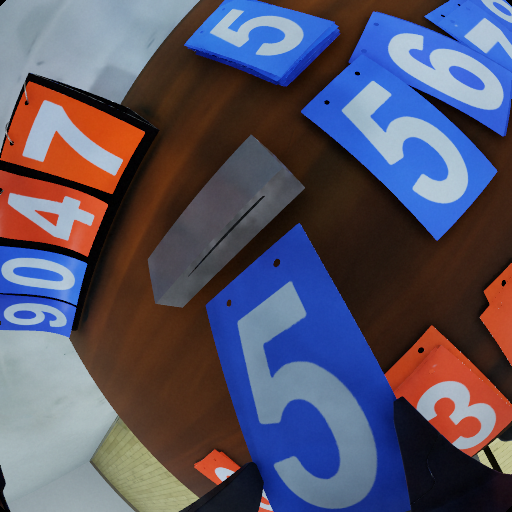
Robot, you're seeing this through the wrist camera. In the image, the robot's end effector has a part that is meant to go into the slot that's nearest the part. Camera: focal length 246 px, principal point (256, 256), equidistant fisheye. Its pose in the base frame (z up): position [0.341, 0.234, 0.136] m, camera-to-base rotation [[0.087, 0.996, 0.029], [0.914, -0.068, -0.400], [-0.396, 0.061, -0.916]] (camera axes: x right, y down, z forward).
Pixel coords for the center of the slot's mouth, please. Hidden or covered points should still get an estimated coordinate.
(221, 239)
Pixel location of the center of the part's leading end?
(245, 268)
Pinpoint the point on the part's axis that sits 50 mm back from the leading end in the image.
(277, 349)
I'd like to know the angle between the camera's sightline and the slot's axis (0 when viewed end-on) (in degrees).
49°
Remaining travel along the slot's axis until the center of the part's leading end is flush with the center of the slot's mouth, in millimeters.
29.8 mm
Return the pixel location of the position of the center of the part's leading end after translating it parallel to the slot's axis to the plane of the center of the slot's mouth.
(228, 232)
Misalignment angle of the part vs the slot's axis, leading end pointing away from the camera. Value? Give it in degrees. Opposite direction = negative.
4
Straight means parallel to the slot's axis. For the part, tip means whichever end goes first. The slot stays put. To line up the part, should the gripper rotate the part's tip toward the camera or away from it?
Rotate the tip 4° toward the camera.
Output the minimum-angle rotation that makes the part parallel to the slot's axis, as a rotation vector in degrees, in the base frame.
[-3, 4, 1]
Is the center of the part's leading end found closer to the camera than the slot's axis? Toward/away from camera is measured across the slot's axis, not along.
yes
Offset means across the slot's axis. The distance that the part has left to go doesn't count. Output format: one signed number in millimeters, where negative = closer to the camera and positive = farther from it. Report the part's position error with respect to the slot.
-3.8
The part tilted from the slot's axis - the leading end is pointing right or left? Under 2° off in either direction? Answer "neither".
right
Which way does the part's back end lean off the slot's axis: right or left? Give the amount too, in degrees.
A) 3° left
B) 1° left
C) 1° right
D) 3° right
A
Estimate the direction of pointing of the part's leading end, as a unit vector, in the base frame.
[-0.72, -0.49, -0.49]
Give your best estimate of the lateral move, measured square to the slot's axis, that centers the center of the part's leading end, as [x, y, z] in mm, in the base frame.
[4.2, -5.7, -0.3]
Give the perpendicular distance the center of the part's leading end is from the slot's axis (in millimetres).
7.1 mm
